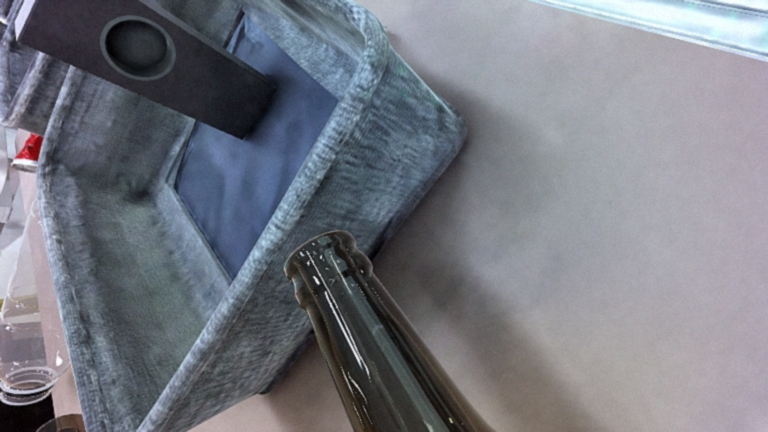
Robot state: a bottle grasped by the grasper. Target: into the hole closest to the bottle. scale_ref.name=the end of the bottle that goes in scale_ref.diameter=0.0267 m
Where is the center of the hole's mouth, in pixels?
(140, 50)
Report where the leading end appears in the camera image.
(317, 250)
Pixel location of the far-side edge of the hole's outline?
(157, 75)
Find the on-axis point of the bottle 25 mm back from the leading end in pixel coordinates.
(353, 314)
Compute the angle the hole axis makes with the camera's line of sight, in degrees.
22
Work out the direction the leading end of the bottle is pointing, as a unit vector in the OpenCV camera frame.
[-0.52, -0.78, 0.33]
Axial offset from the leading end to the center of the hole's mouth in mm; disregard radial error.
178 mm
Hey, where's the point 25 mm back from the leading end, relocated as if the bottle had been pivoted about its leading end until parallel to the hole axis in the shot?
(355, 307)
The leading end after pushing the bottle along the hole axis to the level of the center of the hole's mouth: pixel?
(177, 46)
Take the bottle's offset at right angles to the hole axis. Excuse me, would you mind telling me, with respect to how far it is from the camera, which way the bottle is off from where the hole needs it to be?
Too far from the camera
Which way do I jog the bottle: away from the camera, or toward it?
toward
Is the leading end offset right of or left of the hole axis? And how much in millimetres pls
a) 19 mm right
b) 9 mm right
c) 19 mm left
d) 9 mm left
a
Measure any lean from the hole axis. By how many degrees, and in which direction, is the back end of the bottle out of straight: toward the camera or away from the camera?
12°, away from the camera
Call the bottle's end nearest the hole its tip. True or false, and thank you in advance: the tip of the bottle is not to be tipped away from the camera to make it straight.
False
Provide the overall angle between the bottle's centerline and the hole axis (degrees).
13
